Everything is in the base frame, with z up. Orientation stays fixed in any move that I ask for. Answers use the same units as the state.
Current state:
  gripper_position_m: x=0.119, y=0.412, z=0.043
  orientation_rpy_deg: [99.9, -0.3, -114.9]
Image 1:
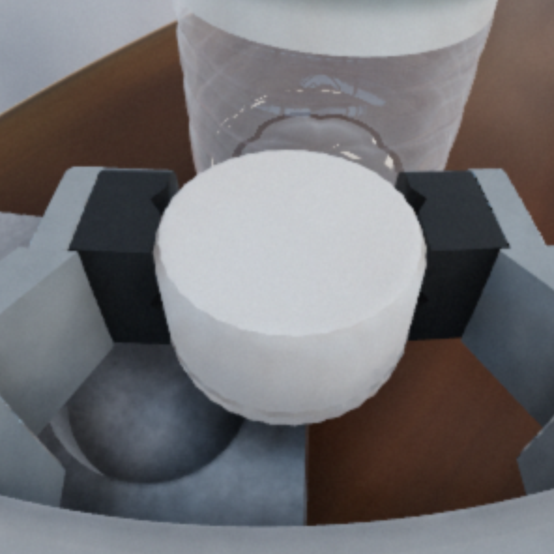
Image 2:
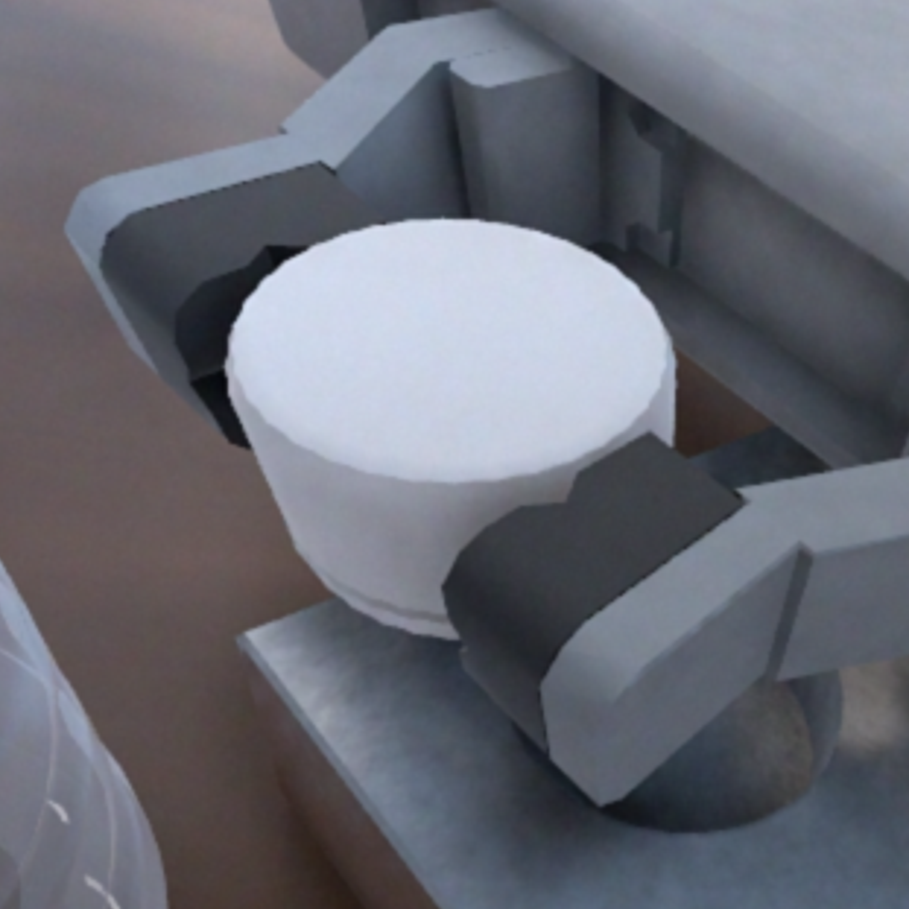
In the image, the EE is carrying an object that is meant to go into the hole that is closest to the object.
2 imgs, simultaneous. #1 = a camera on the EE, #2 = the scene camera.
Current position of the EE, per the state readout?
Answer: x=0.119, y=0.412, z=0.043
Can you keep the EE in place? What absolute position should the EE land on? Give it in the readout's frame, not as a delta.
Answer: x=0.119, y=0.412, z=0.043
